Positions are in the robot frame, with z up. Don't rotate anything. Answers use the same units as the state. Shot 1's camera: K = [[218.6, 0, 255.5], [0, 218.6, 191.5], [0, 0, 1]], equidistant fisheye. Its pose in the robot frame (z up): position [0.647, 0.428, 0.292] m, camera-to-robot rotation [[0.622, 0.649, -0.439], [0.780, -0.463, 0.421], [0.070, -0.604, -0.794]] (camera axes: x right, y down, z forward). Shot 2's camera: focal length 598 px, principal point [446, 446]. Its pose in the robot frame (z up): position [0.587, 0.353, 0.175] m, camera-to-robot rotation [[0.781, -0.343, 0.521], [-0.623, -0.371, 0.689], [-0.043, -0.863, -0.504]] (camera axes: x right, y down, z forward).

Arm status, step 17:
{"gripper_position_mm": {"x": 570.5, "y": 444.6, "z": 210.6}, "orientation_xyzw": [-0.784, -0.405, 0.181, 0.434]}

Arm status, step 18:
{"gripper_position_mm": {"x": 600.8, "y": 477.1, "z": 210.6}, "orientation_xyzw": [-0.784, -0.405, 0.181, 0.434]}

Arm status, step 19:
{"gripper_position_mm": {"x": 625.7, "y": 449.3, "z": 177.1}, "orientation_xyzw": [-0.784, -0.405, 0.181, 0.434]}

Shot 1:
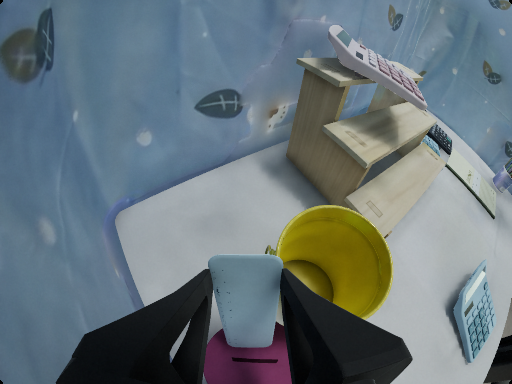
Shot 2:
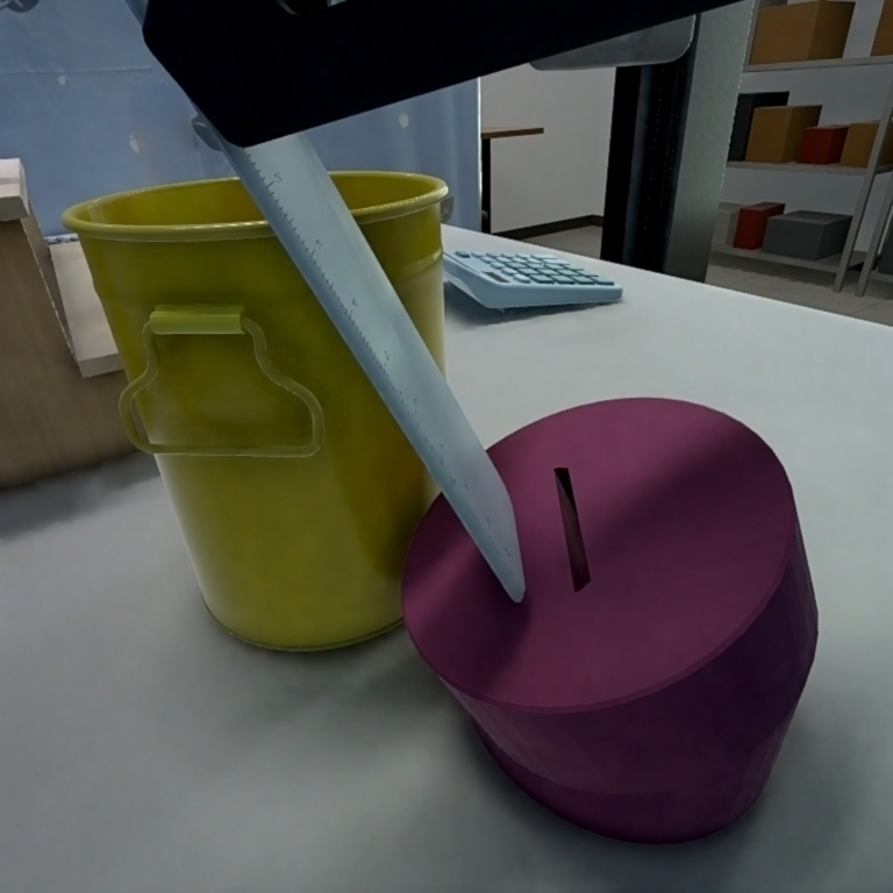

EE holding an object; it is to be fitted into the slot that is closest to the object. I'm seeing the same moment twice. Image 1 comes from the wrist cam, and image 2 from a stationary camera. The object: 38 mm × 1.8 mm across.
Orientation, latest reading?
[-0.784, -0.405, 0.181, 0.434]
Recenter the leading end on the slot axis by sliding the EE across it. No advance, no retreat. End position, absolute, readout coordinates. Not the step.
{"x": 637.5, "y": 444.7, "z": 182.9}
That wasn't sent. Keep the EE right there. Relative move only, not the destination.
{"x": 0.0, "y": 0.0, "z": 0.0}
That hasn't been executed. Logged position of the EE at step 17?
{"x": 570.5, "y": 444.6, "z": 210.6}
